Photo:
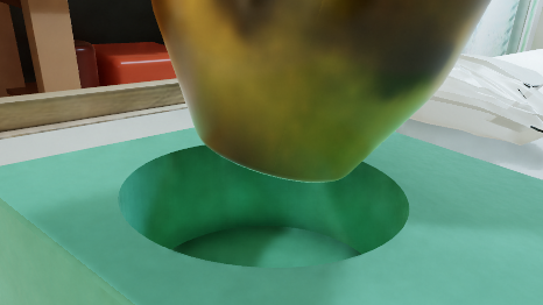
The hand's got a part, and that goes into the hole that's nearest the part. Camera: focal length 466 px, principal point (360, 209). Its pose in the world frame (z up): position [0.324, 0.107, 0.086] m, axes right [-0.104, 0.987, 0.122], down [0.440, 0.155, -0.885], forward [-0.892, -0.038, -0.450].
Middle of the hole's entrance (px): (272, 188)
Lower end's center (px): (274, 153)
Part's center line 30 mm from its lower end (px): (308, 28)
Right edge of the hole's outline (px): (405, 194)
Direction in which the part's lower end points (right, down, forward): [-0.31, 0.88, 0.35]
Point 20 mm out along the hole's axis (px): (276, 107)
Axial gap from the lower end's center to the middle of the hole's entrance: 7.0 mm
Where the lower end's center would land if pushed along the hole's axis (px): (273, 179)

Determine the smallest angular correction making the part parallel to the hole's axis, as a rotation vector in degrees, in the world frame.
[11, 6, 0]

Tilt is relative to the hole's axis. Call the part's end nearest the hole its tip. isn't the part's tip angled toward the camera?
yes

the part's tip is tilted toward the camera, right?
yes

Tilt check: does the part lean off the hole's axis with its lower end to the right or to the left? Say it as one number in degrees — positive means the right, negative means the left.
-12

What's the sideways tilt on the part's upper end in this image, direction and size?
Right, 12°

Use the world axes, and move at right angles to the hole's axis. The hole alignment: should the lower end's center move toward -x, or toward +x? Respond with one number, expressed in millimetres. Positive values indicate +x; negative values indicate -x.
5.0

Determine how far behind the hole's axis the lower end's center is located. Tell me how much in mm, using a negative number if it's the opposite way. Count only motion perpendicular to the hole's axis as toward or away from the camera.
5.2

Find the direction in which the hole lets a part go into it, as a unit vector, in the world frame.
[0.00, 0.00, -1.00]
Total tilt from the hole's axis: 12°
